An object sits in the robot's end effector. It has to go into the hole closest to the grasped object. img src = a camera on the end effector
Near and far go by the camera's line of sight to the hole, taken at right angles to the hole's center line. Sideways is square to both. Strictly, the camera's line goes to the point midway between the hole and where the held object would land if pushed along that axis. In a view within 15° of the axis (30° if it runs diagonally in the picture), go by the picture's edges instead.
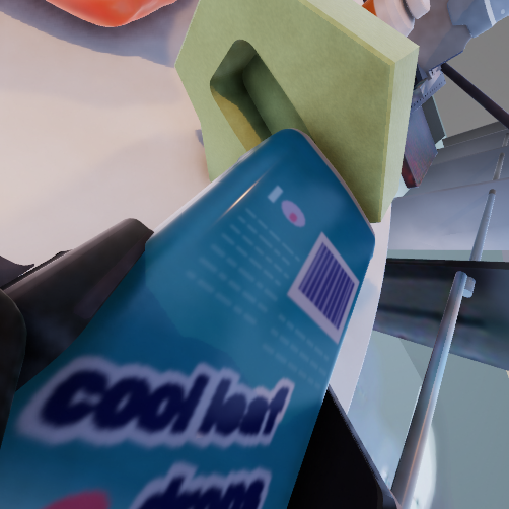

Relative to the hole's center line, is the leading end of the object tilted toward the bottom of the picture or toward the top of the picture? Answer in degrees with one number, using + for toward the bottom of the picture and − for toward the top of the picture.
-5.9
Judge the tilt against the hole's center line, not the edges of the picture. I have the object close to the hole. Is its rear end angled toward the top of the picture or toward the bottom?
Bottom
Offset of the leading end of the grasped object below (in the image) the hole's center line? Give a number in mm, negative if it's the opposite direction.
+28.4
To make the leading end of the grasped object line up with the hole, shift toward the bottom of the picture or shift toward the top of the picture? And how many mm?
Up, 28.4 mm
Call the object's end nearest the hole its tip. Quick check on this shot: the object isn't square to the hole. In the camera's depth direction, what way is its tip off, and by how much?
Away from the camera, 3.1°
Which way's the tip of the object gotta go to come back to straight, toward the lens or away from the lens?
Toward
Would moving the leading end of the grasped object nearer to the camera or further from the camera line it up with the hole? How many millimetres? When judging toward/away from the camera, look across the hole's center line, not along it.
Further, 5.1 mm
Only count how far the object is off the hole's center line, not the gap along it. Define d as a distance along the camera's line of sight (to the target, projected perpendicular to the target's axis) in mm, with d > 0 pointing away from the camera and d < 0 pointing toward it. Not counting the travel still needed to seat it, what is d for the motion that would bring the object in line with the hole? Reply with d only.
5.1
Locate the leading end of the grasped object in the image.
(318, 193)
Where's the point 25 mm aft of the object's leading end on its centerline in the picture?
(287, 239)
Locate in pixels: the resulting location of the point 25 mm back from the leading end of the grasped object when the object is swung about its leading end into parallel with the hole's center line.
(280, 235)
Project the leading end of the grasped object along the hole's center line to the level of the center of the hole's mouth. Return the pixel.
(322, 188)
